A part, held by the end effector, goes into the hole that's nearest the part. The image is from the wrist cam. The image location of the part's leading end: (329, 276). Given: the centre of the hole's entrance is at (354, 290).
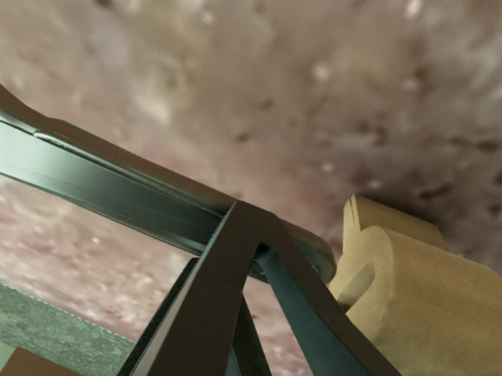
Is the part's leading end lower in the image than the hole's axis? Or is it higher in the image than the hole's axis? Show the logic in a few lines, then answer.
Leading end at (329, 276), hole at (354, 290)
Gap along the axis ≈ 10.4 mm
Pushed straight in, it lands at (358, 286)
Its miss has a component of 5.6 px up in the image
Scale that way ≈ 3.03 px/mm
Offset = 5.6 / 3.03 = 1.8 mm
Answer: Higher
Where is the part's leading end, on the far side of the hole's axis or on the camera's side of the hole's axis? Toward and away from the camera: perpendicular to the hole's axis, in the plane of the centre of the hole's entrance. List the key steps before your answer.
Leading end at (329, 276), hole at (354, 290)
Gap along the axis ≈ 10.4 mm
Pushed straight in, it lands at (358, 286)
Its miss has a component of 3.1 px towards the camera
Scale that way ≈ 1.3 px/mm
Offset = 3.1 / 1.3 = 2.4 mm
Answer: Camera's side
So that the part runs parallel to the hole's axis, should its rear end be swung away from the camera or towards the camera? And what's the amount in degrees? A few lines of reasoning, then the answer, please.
If it were straight, the part would be seen about 70° from end-on
It's seen about 55° from end-on
Its rear end leans 70 - 55 = 15° towards the camera, so its leading end points away from the camera
Answer: Away, 15°
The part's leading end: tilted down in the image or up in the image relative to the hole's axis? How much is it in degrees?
Down, 3°
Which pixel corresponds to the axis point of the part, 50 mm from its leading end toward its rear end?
(193, 217)
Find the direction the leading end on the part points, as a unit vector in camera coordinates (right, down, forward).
[0.85, 0.41, 0.33]
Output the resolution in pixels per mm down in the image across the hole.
3.0
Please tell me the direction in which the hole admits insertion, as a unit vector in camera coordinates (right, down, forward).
[0.93, 0.35, 0.10]
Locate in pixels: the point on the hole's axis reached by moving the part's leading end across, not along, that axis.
(325, 280)
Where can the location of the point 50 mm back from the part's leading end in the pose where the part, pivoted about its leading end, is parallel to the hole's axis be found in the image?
(186, 223)
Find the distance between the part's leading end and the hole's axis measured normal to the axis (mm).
3.0 mm
